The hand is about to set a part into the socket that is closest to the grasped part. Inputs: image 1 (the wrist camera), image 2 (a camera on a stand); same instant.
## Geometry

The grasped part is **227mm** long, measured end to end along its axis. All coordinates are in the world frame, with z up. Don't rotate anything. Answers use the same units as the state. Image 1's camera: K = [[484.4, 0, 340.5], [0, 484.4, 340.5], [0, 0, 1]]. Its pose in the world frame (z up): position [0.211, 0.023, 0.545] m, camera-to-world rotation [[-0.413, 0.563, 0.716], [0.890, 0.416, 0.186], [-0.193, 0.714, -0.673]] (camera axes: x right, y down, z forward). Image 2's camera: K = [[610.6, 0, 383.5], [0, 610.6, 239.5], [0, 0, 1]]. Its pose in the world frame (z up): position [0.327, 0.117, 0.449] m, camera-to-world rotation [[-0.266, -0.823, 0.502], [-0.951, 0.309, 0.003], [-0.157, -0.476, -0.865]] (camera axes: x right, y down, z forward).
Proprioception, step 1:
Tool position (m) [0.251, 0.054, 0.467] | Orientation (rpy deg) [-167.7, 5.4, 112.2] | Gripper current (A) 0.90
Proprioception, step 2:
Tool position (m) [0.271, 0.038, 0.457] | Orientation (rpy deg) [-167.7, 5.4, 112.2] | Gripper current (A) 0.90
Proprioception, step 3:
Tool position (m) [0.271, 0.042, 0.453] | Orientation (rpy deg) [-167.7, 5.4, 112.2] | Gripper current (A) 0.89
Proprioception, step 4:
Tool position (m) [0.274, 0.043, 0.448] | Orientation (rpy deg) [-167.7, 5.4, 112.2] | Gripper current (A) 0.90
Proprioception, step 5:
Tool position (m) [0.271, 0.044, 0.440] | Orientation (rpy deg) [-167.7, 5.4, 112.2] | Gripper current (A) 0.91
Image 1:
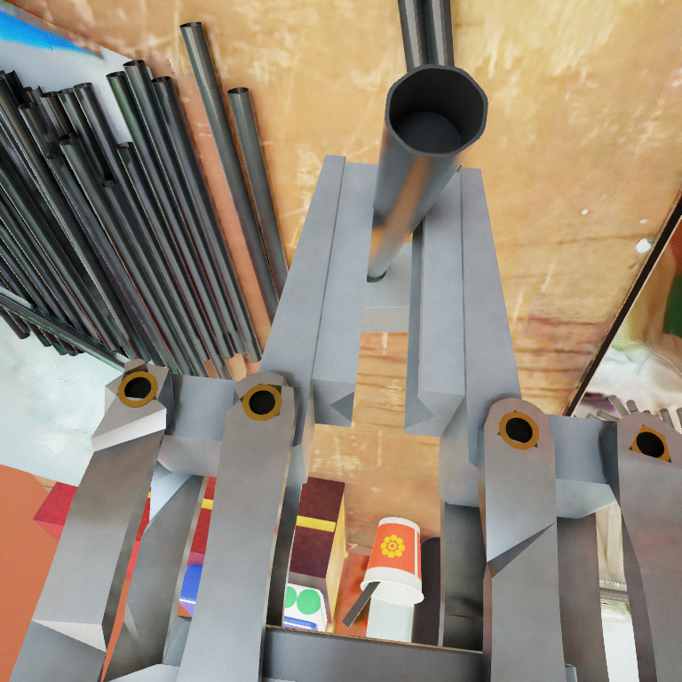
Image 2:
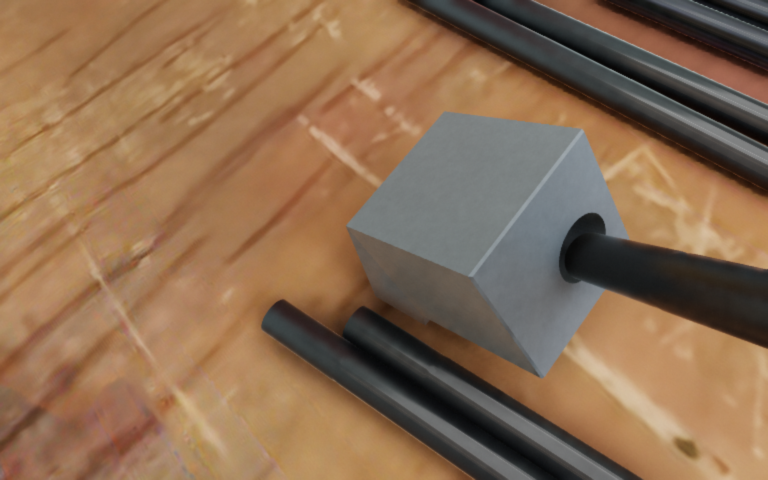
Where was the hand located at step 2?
[0.271, 0.038, 0.457]
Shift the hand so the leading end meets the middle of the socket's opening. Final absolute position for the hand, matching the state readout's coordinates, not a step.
[0.274, 0.044, 0.439]
